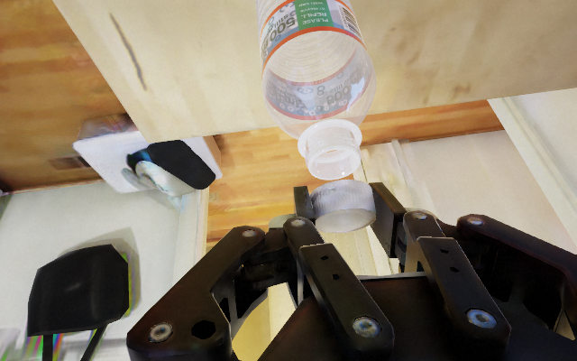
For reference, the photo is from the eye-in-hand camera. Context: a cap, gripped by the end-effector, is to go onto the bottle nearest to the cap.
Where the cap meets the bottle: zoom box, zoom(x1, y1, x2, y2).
zoom(290, 130, 400, 240)
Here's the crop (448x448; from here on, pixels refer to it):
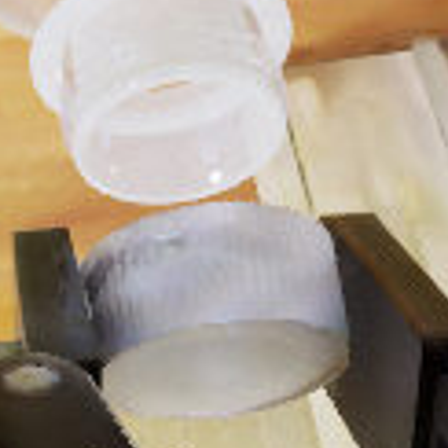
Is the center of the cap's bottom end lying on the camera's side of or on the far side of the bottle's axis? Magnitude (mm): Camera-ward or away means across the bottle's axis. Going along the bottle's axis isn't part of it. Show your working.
Leading end at (203, 262), bottle at (179, 142)
Gap along the axis ≈ 9.3 mm
Pushed straight on, it lands at (190, 199)
Its miss has a component of 57.4 px away from the camera
Scale that way ≈ 4.78 px/mm
Offset = 57.4 / 4.78 = 12.0 mm
Answer: far side, 12.0 mm
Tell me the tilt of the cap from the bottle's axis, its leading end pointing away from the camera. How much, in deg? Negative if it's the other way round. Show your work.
Leading end at (203, 262)
10 mm back along its center line: (215, 338)
If it were straight, that would be at (218, 334)
The difference has a component of 3.5 px away from the camera
At about 4.1 px/mm, that's 3.5 / 4.1 = 0.9 mm
Its back end leans asin(0.9 / 10) = 5° that way, so its leading end points towards the camera
Answer: -5
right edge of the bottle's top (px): (287, 120)
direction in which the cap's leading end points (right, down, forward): [-0.07, -0.86, 0.50]
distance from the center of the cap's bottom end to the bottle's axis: 12.0 mm
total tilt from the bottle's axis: 5 degrees
